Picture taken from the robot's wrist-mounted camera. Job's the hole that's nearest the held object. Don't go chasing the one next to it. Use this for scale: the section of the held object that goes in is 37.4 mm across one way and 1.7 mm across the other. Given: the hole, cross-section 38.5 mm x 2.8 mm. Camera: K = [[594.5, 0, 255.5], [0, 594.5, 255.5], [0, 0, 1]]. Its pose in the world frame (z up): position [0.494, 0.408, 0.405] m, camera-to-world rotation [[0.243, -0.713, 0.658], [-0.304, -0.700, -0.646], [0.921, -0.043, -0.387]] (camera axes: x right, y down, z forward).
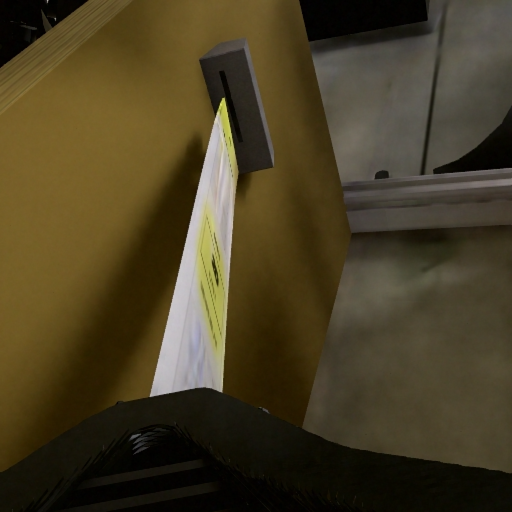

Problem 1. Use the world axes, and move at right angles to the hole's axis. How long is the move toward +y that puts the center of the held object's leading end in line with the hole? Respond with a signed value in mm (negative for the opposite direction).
7

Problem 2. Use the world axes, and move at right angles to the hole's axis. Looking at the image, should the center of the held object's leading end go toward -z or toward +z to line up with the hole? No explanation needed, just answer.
+z

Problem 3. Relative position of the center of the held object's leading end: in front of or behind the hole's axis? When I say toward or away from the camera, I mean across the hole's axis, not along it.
behind

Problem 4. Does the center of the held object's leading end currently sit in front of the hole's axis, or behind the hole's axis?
behind

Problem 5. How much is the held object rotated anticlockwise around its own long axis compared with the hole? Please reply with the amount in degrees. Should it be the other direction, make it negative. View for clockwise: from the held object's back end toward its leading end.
-4

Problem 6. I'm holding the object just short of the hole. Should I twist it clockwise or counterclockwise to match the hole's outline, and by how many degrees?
Counterclockwise, 4 degrees.

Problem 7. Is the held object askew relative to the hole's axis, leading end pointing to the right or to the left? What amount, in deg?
1° left

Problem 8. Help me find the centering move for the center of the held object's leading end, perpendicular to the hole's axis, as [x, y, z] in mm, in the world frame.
[1.7, 7.1, 1.2]

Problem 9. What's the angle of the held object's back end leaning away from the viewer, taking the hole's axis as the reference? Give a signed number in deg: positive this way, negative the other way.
-7

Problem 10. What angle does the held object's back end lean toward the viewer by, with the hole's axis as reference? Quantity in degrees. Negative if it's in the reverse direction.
7

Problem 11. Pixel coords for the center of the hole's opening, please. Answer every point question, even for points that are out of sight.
[231, 107]

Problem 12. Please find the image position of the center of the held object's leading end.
[230, 136]

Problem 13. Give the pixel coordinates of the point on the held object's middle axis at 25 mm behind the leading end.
[229, 150]

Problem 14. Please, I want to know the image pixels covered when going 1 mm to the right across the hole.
2.0

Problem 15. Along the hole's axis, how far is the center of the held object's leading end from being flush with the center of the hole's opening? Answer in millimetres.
21 mm

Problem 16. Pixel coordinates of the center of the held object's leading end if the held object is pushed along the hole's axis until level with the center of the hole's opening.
[233, 121]

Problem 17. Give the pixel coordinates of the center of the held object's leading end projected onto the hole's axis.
[229, 121]
